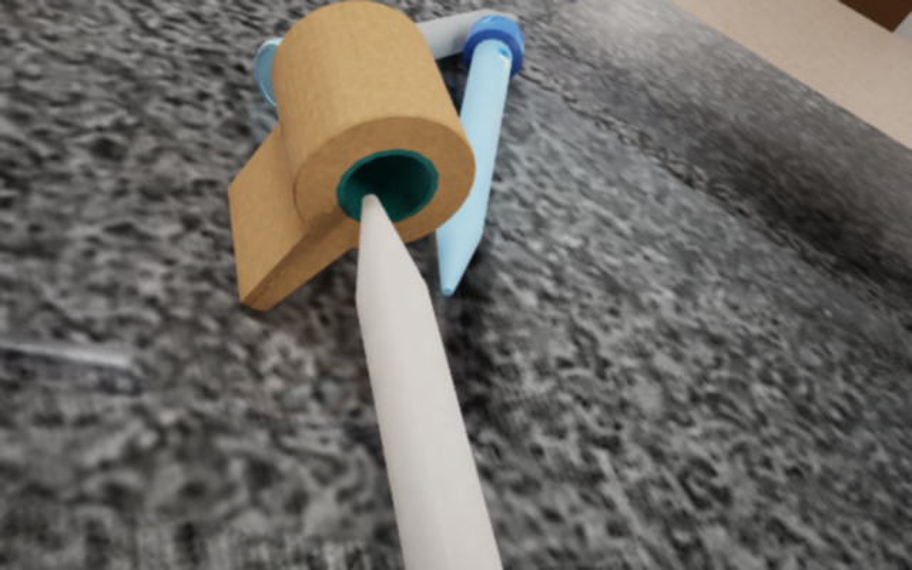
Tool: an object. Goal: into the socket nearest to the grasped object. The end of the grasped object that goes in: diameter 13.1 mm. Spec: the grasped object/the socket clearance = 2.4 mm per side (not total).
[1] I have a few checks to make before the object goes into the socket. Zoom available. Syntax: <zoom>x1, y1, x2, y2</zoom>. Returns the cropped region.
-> <zoom>210, 80, 530, 400</zoom>
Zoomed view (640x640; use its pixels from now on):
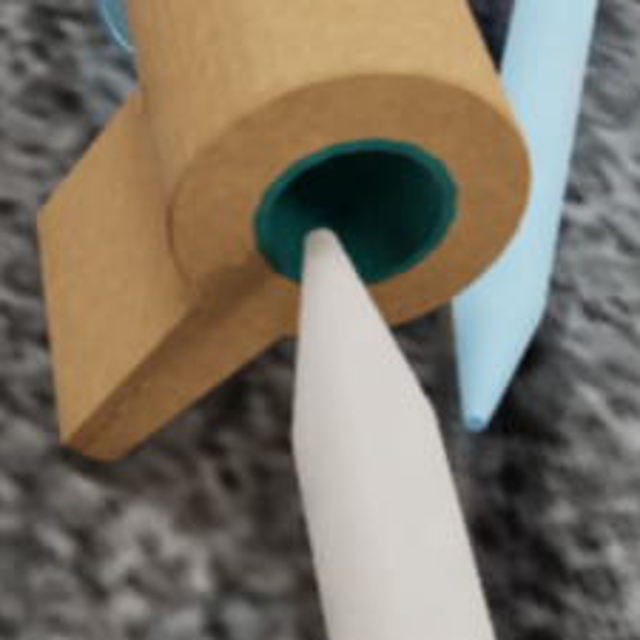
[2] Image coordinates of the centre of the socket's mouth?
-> [356, 218]
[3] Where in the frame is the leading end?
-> [320, 238]
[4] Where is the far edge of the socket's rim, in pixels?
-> [372, 276]
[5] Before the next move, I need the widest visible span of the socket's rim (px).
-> 179 px
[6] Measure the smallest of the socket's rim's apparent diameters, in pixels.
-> 124 px
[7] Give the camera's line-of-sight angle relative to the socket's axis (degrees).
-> 46.6°
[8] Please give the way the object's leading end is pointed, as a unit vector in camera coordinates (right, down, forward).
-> [-0.24, -0.85, 0.47]
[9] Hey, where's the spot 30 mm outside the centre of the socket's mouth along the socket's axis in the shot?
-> [430, 460]
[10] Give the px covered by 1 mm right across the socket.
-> 10.0
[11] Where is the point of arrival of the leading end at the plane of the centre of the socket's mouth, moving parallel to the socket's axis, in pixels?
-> [316, 225]
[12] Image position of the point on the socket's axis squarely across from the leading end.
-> [360, 231]
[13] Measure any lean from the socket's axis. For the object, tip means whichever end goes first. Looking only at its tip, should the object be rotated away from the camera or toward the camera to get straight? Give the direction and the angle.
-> Away from the camera, 6.1°
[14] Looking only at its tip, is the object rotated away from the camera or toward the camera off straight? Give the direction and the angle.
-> Toward the camera, 6.1°
